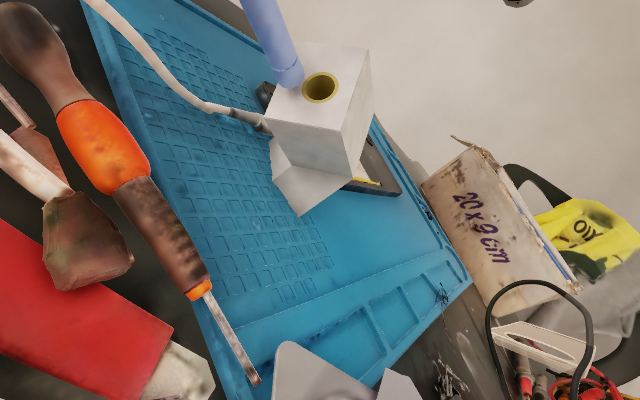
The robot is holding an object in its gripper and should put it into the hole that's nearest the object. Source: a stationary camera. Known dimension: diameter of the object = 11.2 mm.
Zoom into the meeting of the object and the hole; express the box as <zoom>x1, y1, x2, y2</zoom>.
<zoom>260, 0, 380, 120</zoom>
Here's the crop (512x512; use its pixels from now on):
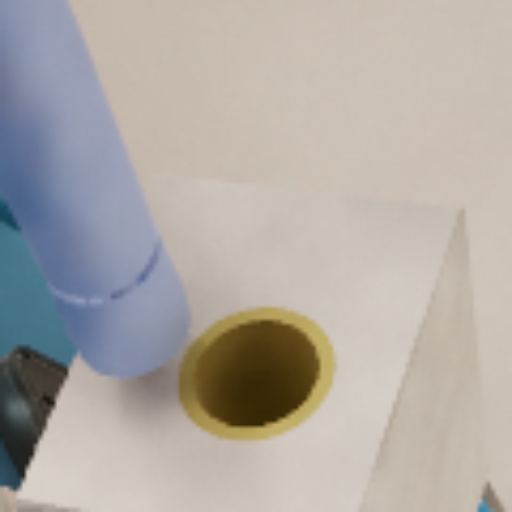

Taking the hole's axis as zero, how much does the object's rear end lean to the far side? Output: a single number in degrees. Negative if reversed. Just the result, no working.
1

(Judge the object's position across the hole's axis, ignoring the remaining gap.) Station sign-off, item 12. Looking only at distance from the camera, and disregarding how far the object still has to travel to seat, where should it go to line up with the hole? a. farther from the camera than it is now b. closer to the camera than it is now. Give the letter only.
b

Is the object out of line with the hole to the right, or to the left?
left

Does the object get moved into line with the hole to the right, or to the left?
right

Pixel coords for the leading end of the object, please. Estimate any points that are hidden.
[137, 337]

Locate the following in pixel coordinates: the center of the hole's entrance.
[255, 373]

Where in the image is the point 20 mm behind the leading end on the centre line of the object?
[64, 169]

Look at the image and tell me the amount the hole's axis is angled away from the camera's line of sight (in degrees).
40°

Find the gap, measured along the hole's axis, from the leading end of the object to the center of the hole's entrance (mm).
4.4 mm

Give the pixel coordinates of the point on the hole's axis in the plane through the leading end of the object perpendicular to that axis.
[246, 341]

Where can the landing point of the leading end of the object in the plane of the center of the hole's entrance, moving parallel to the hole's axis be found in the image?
[149, 368]

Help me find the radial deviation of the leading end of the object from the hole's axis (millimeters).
10.3 mm
